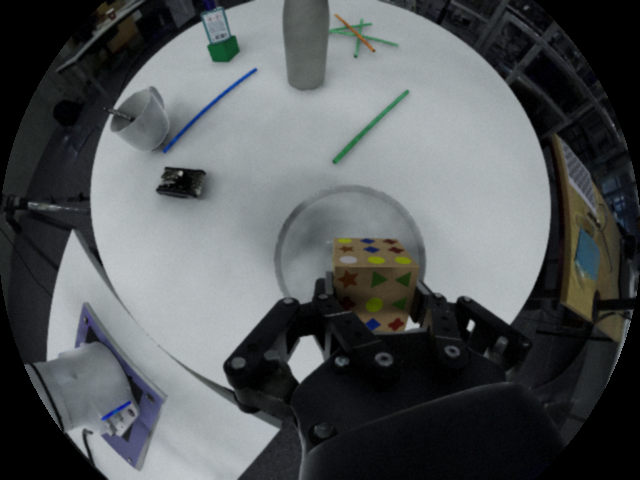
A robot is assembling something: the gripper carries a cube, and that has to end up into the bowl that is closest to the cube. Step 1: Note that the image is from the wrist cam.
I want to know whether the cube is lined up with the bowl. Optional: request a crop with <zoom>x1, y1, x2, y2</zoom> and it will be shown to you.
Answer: <zoom>130, 110, 460, 440</zoom>
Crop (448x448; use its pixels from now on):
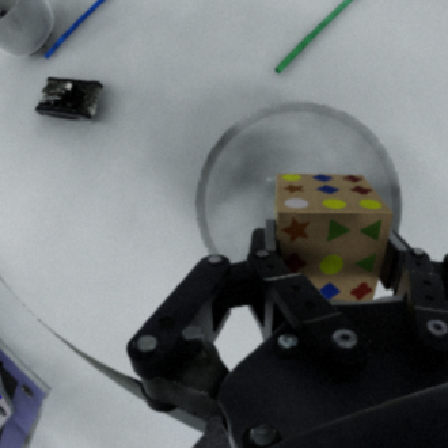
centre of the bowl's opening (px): (305, 203)
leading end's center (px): (316, 213)
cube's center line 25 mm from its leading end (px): (322, 232)
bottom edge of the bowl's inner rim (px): (305, 306)
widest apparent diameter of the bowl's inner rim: 199 px
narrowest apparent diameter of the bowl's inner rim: 196 px
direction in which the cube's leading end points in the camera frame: [0.04, -0.32, 0.95]
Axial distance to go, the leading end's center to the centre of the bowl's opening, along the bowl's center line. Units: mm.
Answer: Hard to tell from nearly end-on: about 12 to 34 mm. A look from the side would settle it.
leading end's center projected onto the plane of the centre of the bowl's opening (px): (309, 214)
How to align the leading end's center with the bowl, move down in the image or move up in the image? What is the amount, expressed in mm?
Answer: 8 mm up
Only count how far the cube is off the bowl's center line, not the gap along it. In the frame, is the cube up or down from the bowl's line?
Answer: It's down from the line in the frame.
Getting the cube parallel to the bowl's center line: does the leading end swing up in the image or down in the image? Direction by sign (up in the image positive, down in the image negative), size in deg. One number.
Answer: -29.1
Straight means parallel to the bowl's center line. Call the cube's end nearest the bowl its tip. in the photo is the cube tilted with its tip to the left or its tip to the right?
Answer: right
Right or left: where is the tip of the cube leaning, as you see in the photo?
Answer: right
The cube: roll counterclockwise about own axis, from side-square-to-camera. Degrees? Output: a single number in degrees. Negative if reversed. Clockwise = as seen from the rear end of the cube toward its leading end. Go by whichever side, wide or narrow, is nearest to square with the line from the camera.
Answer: -20.5
